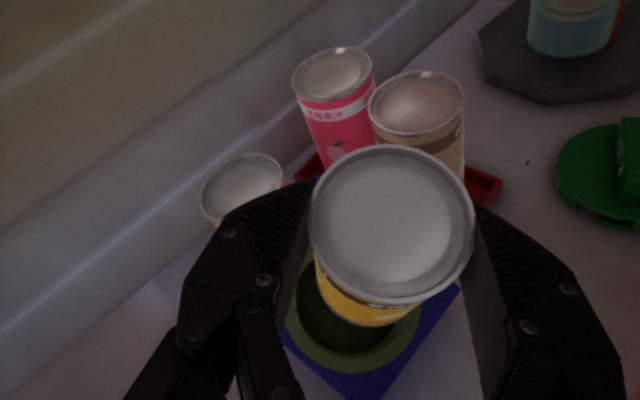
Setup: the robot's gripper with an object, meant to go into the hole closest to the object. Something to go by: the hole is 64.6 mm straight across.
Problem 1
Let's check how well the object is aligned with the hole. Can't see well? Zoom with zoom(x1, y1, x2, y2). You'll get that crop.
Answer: zoom(280, 150, 530, 400)
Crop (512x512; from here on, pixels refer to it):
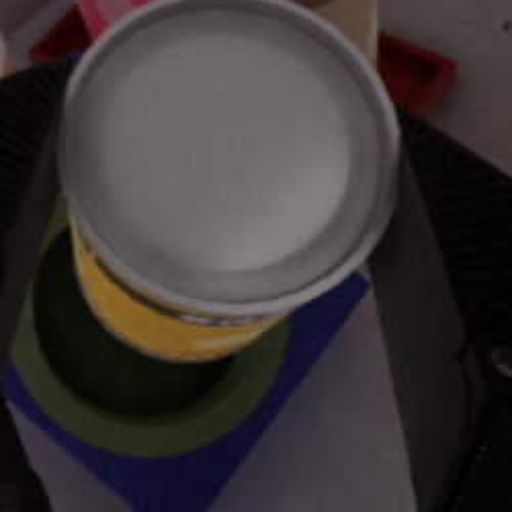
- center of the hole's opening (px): (146, 304)
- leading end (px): (184, 248)
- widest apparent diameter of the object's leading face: 226 px
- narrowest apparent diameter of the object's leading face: 216 px
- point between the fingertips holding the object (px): (220, 127)
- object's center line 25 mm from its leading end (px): (192, 227)
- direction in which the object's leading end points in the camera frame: [0.02, 0.36, 0.93]
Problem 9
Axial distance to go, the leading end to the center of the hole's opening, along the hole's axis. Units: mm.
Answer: Can't tell exactly from nearly end-on: probably 0 to 20 mm. A look from the side would settle it.
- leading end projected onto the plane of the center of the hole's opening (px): (181, 249)
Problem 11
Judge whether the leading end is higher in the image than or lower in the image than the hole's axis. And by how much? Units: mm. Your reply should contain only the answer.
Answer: higher, 15 mm
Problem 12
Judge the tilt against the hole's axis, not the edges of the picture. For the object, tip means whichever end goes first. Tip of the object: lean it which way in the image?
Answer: Left
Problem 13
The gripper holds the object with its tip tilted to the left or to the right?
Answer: The tip is tilted to the right.
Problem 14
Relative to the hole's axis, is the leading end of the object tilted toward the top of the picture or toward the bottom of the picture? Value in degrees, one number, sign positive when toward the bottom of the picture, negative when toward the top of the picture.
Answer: +9.0
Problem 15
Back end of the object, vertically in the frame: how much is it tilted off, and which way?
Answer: 9.0°, up
